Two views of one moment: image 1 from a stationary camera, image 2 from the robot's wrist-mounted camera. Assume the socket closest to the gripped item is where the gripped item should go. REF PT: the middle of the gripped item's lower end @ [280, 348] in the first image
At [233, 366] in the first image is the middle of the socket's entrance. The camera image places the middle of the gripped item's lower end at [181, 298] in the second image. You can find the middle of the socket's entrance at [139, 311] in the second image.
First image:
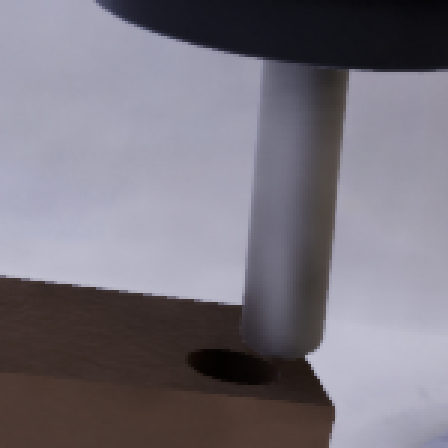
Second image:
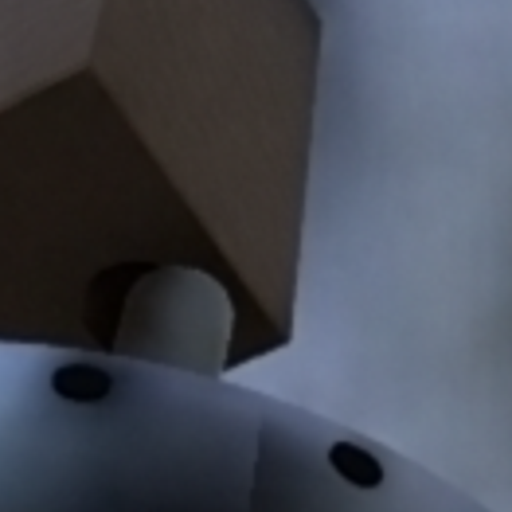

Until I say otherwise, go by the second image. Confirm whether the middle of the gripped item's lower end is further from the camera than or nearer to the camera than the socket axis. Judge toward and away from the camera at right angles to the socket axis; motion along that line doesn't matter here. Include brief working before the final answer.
The second image: leading end at [181, 298], socket at [139, 311]
The first image: leading end at [280, 348], socket at [233, 366]
Let g be the gap along the axis, d the offset away from the second image's camera, and s the offset to the right in the second image
s ≈ 2.9 mm
In the second image it looks -1.4 mm out along the axis: 0.59 g + 0.8 d - 0.01 s = -1.4
In the first image it looks 2.5 mm out along the axis: 0.94 g - 0.29 d - 0.15 s = 2.5
Solving: g = 2.1 mm, d = -3.3 mm
=> Nearer
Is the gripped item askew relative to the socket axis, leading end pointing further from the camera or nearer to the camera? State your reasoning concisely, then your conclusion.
If it were straight, the gripped item would be seen about 36° from end-on
It's seen about 42° from end-on
Its rear end leans 42 - 36 = 6° further from the camera, so its leading end points nearer to the camera
=> Nearer
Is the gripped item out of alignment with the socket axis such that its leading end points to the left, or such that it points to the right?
Right
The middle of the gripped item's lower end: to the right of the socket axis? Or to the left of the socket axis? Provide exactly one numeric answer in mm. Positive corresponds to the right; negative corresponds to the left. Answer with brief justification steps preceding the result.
Leading end at [181, 298], socket at [139, 311]
Gap along the axis ≈ 2.1 mm
Pushed straight in, it lands at [184, 281]
Its miss has a component of 39.4 px to the right
Scale that way ≈ 13.7 px/mm
Offset = 39.4 / 13.7 = 2.9 mm
=> 2.9
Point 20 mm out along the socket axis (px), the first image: [270, 157]
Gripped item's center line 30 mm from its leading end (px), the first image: [309, 27]
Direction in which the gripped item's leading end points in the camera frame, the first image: [-0.13, 0.87, 0.48]
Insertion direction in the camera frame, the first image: [-0.22, 0.89, 0.40]
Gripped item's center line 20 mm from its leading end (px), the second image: [136, 496]
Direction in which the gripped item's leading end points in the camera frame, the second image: [0.16, -0.67, 0.73]
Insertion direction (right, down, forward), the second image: [0.10, -0.59, 0.80]
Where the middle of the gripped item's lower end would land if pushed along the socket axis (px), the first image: [276, 369]
